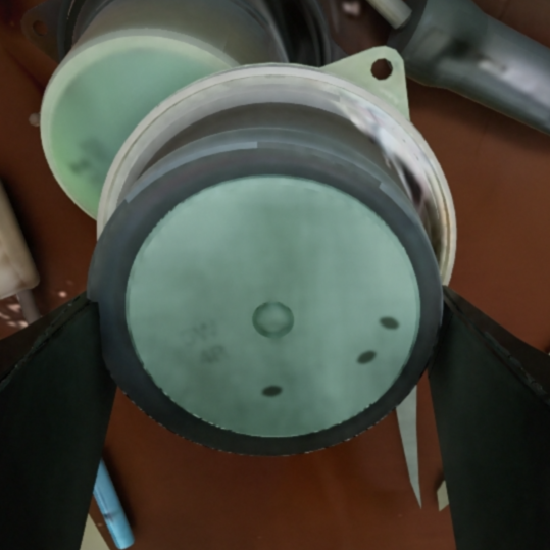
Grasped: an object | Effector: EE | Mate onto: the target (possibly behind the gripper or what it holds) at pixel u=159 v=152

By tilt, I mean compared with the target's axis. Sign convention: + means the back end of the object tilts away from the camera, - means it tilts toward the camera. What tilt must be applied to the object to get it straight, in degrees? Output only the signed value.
+13
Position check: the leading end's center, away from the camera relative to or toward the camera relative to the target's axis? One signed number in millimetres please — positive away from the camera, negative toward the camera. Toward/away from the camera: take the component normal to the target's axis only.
1.8
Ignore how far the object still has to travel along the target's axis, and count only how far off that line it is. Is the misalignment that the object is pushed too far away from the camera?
Yes
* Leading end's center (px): (278,239)
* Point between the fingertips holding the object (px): (275,275)
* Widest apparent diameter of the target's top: 247 px
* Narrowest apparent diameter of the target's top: 203 px
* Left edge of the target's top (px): (38,120)
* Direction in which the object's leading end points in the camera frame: [-0.01, -0.42, 0.91]
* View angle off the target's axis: 32°
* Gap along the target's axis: 18.8 mm
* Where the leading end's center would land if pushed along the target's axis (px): (283,192)
